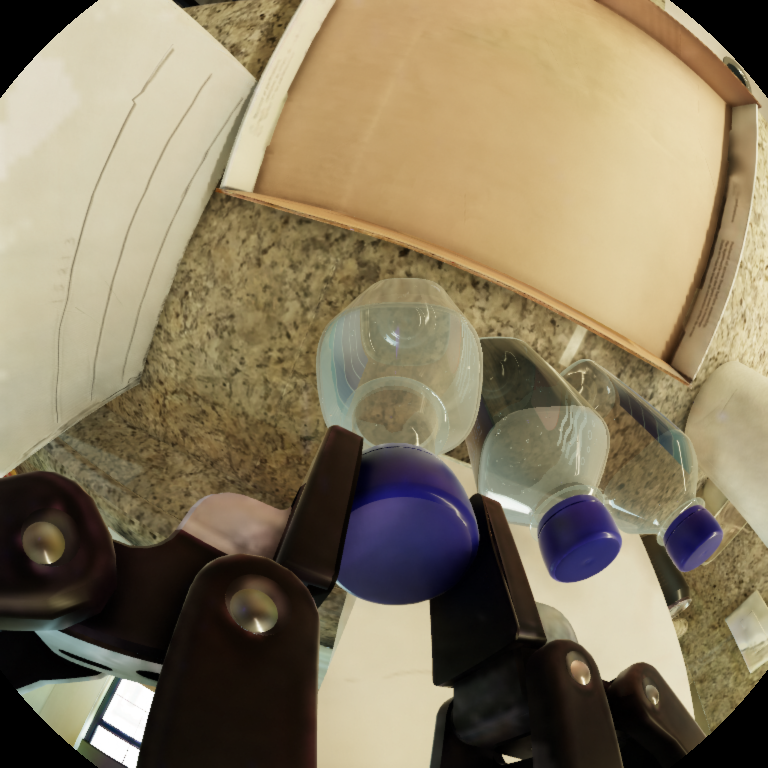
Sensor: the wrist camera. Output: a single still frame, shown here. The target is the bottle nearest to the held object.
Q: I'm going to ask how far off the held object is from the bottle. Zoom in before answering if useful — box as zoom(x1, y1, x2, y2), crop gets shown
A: zoom(280, 360, 570, 650)
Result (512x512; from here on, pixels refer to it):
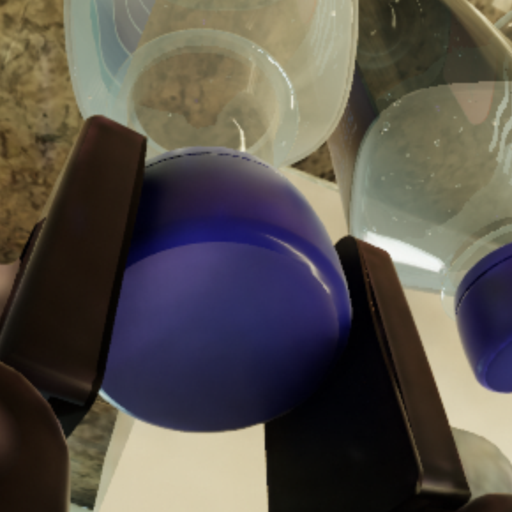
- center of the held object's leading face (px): (202, 243)
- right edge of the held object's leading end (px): (309, 247)
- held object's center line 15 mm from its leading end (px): (208, 310)
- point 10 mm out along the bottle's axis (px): (188, 230)
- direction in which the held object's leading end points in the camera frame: [-0.01, -0.18, 0.98]
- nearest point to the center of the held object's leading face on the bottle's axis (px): (188, 230)
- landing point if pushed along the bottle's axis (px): (206, 197)
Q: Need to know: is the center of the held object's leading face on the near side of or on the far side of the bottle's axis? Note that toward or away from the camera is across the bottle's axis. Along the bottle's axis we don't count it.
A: far side
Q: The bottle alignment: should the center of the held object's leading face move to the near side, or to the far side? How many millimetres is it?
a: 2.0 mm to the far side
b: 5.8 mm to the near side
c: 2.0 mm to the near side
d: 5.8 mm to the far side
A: c
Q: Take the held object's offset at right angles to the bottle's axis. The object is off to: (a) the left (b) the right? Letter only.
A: b
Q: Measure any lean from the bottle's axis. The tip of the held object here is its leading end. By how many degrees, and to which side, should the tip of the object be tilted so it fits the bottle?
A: 5° to the right
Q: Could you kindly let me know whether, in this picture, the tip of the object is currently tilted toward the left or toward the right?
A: The tip is tilted toward the left.
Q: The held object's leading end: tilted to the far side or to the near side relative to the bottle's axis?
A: far side
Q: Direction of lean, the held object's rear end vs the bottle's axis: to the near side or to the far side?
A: near side
